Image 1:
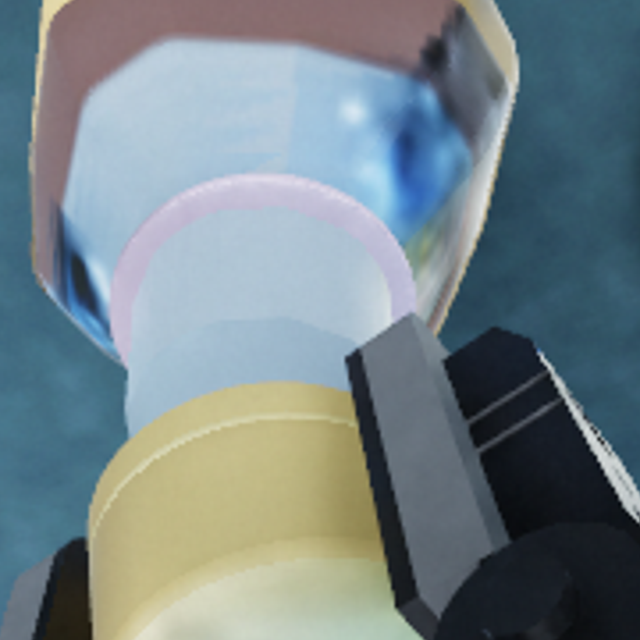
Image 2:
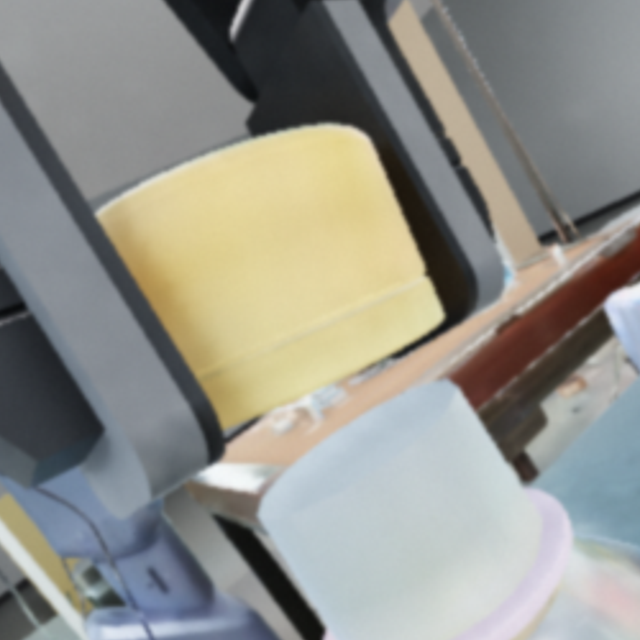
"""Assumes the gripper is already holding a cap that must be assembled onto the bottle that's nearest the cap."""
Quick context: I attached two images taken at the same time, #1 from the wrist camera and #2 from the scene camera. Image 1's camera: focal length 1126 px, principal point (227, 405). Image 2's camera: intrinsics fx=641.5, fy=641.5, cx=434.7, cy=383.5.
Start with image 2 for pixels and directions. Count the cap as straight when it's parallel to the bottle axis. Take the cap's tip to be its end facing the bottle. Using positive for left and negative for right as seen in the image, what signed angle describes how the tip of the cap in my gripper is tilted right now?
8.0°
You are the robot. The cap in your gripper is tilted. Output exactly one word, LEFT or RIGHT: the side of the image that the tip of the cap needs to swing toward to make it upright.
RIGHT
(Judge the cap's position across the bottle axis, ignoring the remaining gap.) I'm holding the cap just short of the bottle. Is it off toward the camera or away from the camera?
It's off toward the camera.
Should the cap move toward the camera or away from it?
away
